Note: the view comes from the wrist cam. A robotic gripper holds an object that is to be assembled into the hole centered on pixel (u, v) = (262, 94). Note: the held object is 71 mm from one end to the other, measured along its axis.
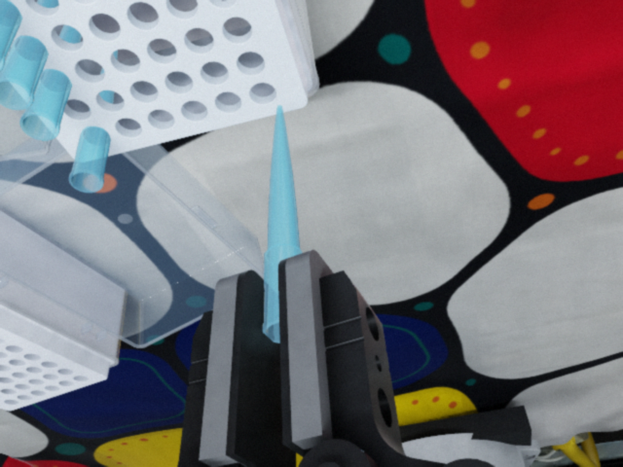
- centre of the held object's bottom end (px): (279, 107)
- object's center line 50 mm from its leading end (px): (283, 248)
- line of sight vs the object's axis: 37 degrees
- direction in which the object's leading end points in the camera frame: [-0.05, -0.77, 0.64]
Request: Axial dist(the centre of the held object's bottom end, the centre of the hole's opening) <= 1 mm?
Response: no
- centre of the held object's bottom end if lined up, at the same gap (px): (263, 113)
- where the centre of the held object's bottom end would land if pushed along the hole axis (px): (278, 87)
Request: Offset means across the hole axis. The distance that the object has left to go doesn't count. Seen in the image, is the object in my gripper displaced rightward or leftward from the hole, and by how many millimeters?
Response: Rightward, 4.6 mm
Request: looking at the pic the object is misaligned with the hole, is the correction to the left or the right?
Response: to the left
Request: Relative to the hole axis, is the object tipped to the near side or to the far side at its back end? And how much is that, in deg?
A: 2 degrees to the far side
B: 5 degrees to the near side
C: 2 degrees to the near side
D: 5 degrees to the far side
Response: C
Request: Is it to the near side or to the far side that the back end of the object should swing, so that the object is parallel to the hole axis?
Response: far side
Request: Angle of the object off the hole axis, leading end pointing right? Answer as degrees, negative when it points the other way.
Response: 1
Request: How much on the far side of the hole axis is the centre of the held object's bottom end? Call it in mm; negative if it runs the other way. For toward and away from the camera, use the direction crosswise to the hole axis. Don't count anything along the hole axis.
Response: -2.1
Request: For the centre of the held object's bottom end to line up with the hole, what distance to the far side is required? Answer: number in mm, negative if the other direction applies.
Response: 2.1
